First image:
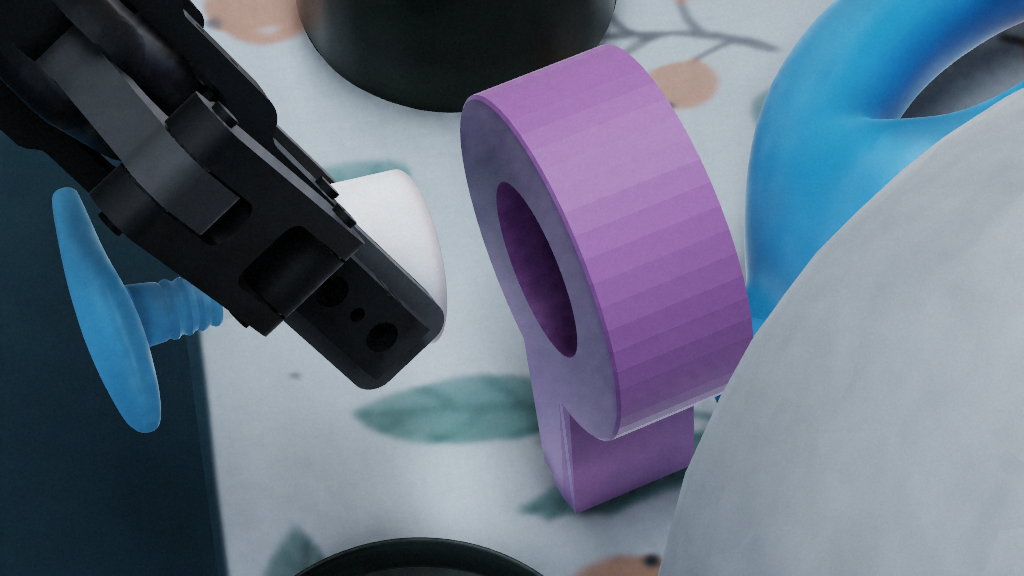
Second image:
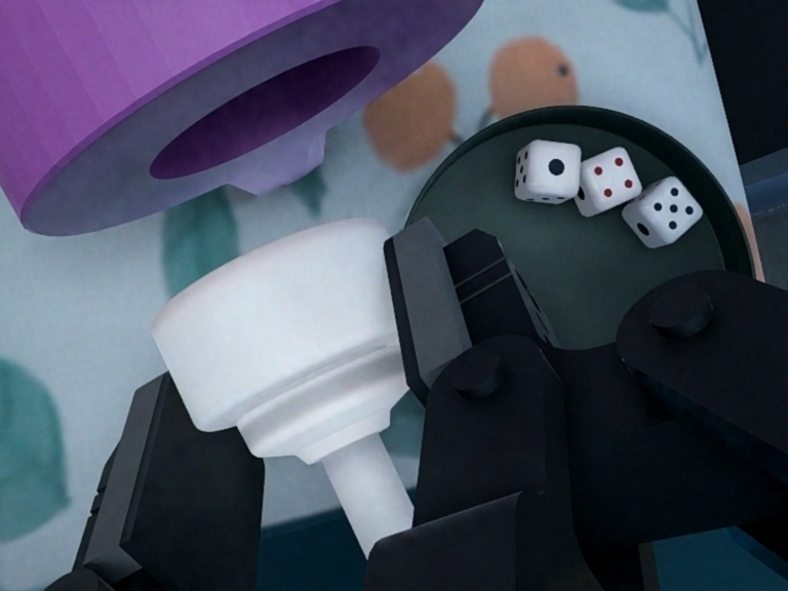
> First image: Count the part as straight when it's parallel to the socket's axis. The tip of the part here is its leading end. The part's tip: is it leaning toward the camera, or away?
away
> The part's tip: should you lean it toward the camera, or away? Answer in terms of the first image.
toward
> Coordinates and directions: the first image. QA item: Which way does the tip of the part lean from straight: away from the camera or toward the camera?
The tip leans 7° away from the camera.
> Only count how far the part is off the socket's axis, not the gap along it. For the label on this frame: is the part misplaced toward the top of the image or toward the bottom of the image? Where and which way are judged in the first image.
Top
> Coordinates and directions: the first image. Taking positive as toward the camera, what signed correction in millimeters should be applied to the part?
+3 mm
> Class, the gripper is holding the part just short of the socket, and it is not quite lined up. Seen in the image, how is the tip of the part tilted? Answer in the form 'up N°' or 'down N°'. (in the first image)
down 9°
